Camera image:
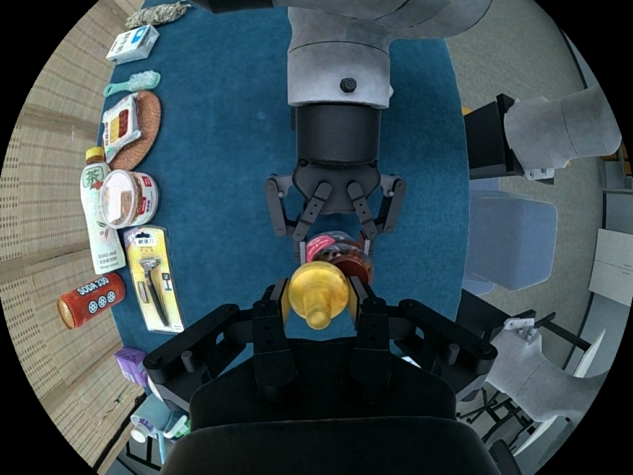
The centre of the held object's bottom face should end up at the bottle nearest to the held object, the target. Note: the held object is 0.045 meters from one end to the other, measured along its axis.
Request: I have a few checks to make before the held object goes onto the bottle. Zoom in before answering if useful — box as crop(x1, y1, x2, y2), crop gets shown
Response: crop(220, 210, 390, 380)
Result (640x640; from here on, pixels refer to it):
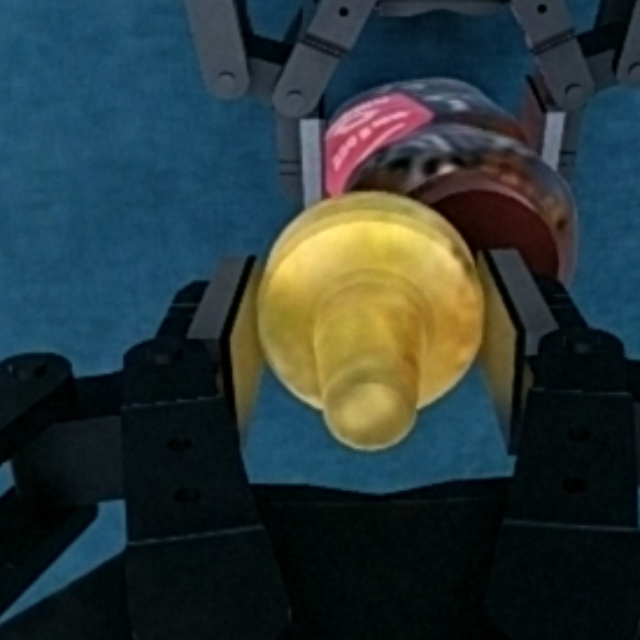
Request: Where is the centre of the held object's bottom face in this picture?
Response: (369, 293)
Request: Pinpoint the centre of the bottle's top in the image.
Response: (476, 273)
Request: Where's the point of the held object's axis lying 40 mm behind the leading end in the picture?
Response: (371, 388)
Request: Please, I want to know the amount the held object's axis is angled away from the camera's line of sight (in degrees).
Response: 21.2°
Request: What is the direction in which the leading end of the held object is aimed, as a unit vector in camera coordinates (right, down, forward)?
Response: [0.00, -0.14, 0.99]
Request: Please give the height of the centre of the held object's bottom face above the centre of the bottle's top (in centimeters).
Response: 1.2 cm
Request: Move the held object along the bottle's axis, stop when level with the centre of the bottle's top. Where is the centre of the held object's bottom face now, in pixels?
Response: (366, 271)
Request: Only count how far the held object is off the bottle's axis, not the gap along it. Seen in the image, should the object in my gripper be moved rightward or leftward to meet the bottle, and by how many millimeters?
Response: Rightward, 22 mm
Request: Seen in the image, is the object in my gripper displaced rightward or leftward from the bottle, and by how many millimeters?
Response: Leftward, 22 mm
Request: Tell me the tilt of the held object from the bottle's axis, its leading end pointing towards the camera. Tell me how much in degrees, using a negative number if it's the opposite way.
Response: -1.4
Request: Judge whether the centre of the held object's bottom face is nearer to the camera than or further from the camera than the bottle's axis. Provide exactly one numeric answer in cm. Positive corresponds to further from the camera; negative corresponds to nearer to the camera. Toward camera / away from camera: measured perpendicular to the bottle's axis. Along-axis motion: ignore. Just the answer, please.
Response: -0.9
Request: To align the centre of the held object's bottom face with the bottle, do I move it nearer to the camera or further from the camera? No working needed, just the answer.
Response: further
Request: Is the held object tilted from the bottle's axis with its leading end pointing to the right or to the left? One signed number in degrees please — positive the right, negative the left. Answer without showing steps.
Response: 3.1
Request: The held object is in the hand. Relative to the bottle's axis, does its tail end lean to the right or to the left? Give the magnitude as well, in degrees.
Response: left, 3.1°
